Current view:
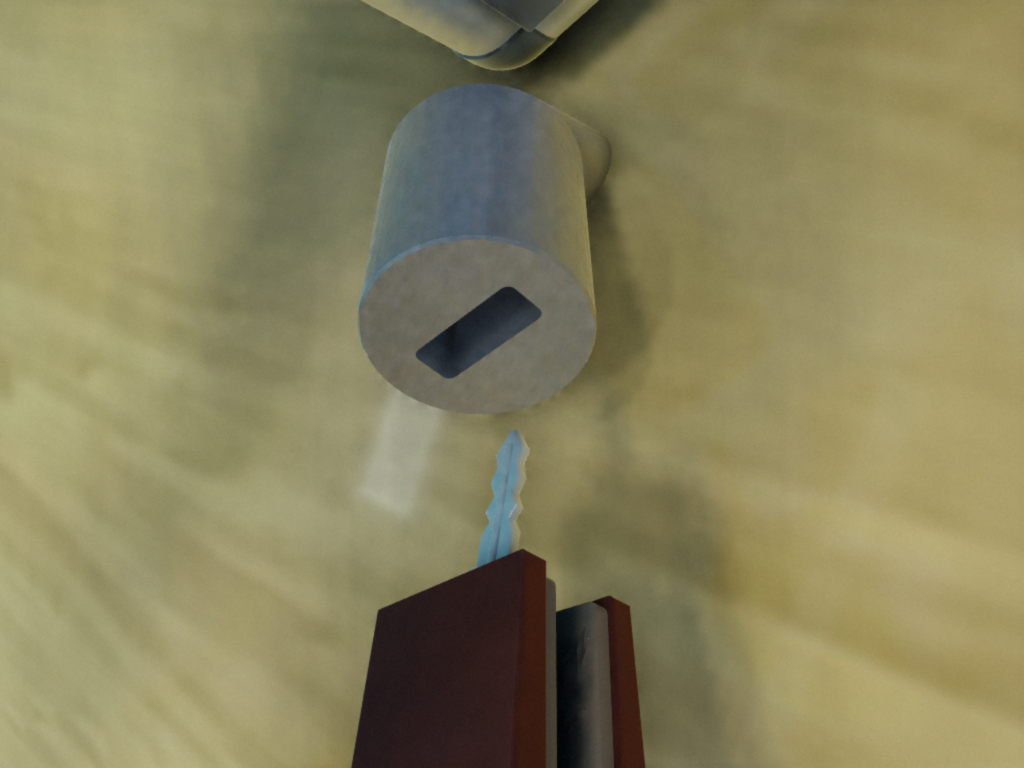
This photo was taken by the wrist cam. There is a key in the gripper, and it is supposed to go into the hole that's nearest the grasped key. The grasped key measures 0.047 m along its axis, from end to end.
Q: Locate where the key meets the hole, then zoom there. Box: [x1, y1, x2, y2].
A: [310, 200, 700, 590]
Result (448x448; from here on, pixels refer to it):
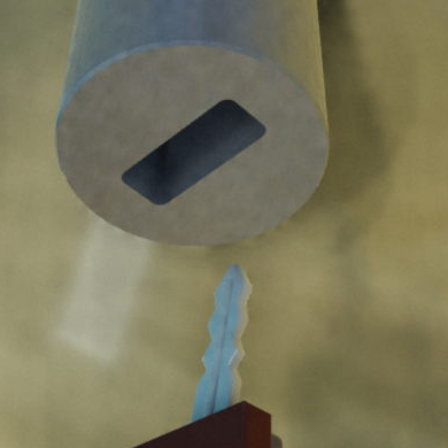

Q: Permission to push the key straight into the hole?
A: No. Swing the key's back end 7° right and 13° to the near side, pivoting on its leading end. Shift the key 5.2 mm left and 8.8 mm to the near side. Then slide it straight in.
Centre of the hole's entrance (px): x=192, y=154
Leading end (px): x=236, y=266
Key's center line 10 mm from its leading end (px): x=224, y=348
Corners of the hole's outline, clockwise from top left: x=116, y=177, x=227, y=95, x=270, y=130, x=160, y=208
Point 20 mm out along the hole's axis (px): x=186, y=292
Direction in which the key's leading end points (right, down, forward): [0.13, -0.85, 0.52]
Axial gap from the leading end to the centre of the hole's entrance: 8.7 mm
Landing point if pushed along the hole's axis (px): x=236, y=211
